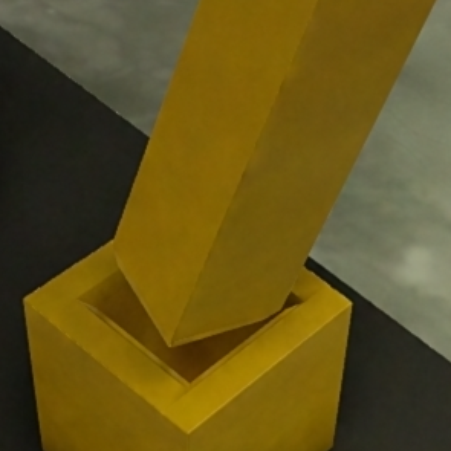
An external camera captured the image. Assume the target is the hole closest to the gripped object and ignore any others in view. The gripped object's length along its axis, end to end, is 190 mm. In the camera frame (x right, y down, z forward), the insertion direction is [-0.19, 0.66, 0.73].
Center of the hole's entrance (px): (192, 300)
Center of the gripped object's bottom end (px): (191, 292)
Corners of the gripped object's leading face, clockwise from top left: (110, 262), (213, 237), (269, 322), (167, 353)
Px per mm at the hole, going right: 9.0
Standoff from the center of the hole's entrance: 4.0 mm
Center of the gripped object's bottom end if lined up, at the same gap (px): (192, 277)
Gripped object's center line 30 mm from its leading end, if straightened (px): (192, 93)
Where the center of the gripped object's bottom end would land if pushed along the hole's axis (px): (191, 315)
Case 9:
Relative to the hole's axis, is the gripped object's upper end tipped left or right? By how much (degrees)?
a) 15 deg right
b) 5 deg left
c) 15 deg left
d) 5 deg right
a
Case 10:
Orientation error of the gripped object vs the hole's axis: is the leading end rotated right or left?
Left
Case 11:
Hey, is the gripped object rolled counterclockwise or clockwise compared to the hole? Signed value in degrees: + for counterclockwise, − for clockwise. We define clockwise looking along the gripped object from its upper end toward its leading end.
-15
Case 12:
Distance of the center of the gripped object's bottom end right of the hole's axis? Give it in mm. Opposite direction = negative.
-0.1
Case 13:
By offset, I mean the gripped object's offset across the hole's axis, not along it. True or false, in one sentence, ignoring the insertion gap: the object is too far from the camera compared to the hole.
False, it is not too far from the camera.
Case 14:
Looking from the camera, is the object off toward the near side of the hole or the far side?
Near side
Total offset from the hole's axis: 2.2 mm
